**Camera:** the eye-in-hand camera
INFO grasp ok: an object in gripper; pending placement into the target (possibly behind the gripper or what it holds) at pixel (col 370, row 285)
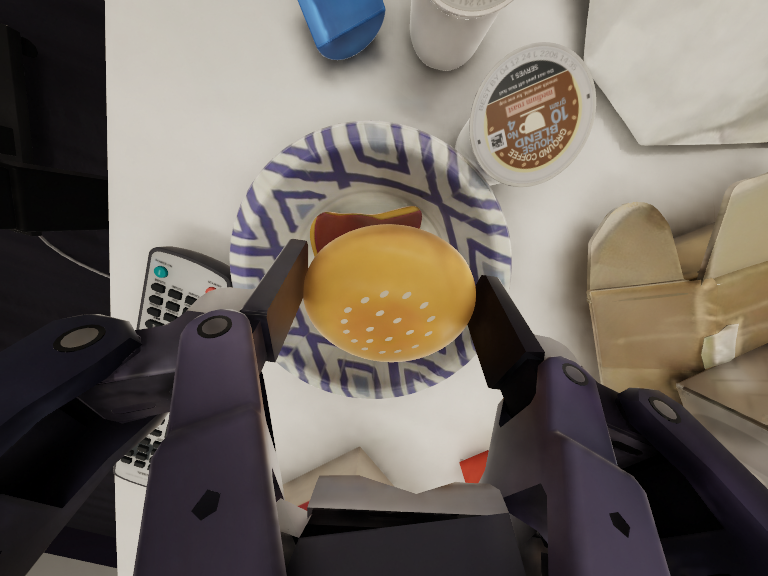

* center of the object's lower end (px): [388, 298]
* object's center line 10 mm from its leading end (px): [388, 315]
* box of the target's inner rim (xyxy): [243, 141, 497, 390]
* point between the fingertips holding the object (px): [393, 270]
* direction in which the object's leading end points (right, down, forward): [0.02, -0.67, 0.75]
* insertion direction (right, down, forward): [0.01, -0.28, 0.96]
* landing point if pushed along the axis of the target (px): [388, 285]
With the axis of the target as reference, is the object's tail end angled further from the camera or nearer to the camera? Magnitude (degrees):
25° further
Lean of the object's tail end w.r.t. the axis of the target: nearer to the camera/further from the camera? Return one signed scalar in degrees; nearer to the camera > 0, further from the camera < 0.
-25
